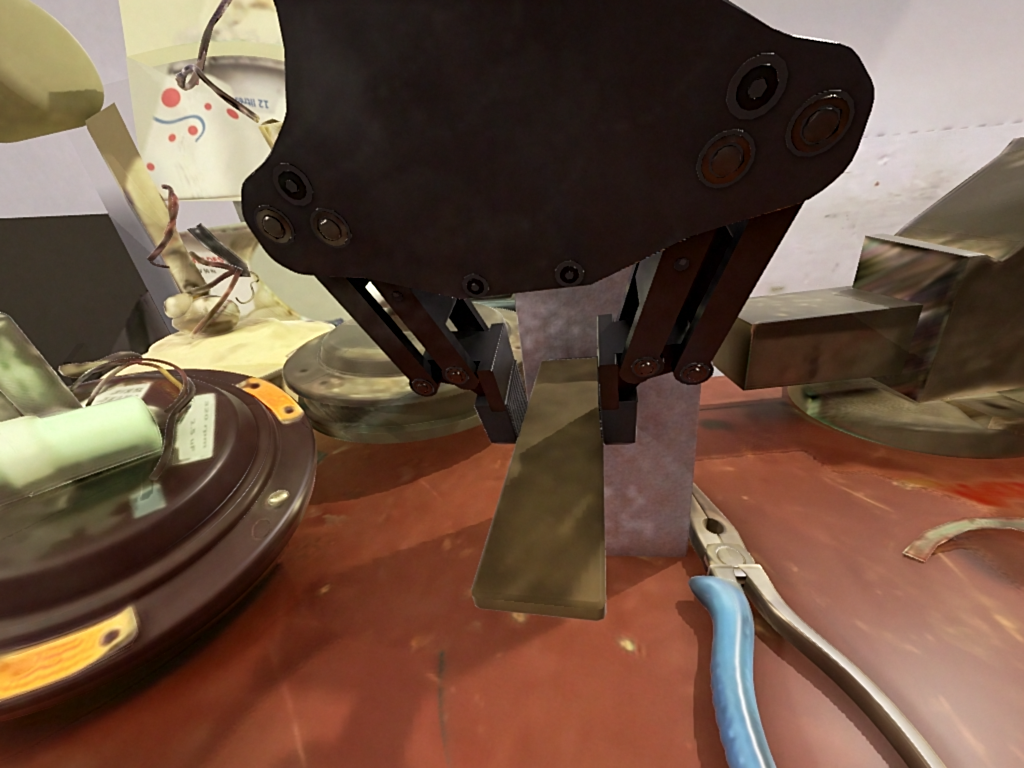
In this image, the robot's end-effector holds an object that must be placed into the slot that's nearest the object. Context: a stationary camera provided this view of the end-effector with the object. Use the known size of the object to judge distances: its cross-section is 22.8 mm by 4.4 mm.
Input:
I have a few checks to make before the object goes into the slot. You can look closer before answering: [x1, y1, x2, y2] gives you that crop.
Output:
[430, 340, 680, 590]
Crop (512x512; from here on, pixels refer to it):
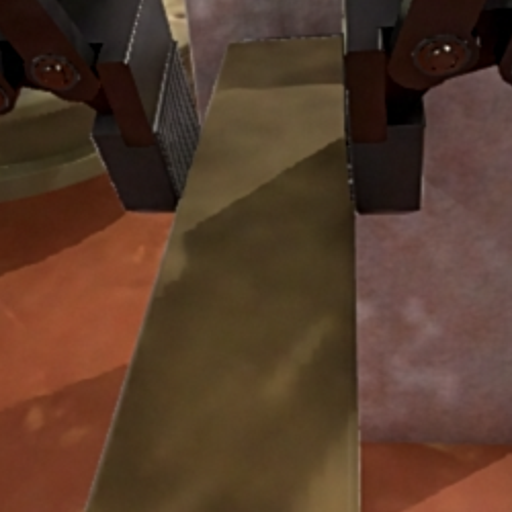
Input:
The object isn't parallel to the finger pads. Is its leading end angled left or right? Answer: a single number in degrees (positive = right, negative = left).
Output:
-1
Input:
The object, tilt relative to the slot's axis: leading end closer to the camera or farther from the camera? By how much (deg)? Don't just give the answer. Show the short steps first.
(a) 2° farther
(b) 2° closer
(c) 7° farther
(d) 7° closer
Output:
If it were straight, the object would be seen about 23° from end-on
It's seen about 25° from end-on
Its back end leans 25 - 23 = 2° farther from the camera, so its leading end points closer to the camera
Final answer: b
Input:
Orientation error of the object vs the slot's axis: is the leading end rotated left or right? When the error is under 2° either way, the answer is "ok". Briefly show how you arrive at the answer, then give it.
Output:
Leading end at (289, 48)
50 mm back along its center line: (265, 210)
If it were straight, that would be at (287, 198)
The difference has a component of 22.5 px left
At about 7.78 px/mm, that's 22.5 / 7.78 = 2.9 mm
Its back end leans asin(2.9 / 50) = 3° that way, so its leading end points right
Final answer: right
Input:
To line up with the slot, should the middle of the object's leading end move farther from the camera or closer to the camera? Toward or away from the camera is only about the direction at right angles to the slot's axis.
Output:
farther
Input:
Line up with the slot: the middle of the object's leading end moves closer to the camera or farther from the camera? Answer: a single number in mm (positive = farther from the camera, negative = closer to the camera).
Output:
1.6
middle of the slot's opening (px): (306, 49)
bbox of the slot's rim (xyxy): [241, 30, 372, 66]
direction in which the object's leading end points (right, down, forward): [0.19, -0.47, 0.86]
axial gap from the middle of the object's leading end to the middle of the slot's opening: 3.1 mm
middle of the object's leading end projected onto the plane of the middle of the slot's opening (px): (289, 41)
